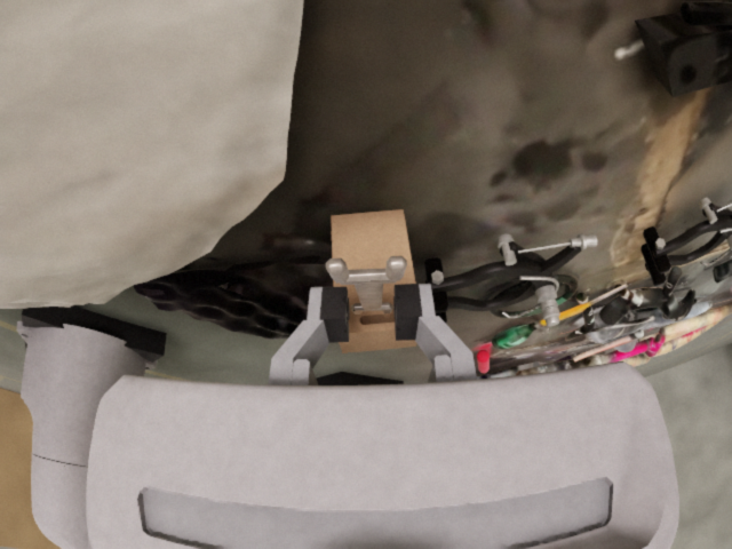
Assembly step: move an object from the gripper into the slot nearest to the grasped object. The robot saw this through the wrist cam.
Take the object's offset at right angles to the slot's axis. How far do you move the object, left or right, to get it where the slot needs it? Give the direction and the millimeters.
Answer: 4.0 mm right
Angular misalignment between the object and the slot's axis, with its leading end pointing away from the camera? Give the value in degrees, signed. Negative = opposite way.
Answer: 15
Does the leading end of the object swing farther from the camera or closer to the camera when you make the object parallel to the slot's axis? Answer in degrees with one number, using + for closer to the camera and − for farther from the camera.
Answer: 15
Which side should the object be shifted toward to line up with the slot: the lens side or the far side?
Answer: the lens side
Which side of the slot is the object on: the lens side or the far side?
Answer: the far side
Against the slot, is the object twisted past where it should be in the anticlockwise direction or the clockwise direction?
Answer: clockwise
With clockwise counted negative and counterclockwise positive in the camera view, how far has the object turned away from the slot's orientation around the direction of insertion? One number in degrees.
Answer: -4°
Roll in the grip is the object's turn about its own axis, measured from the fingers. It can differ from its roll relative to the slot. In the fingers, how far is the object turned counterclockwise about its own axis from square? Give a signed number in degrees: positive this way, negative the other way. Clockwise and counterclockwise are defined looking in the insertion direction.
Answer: 0
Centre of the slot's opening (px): [380, 318]
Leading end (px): [372, 310]
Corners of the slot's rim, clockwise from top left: [359, 316], [400, 312], [401, 321], [360, 325]
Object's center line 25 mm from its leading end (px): [371, 304]
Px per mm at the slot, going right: 2.0
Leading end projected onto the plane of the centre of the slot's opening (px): [372, 311]
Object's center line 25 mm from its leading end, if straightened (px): [371, 290]
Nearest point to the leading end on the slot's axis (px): [380, 318]
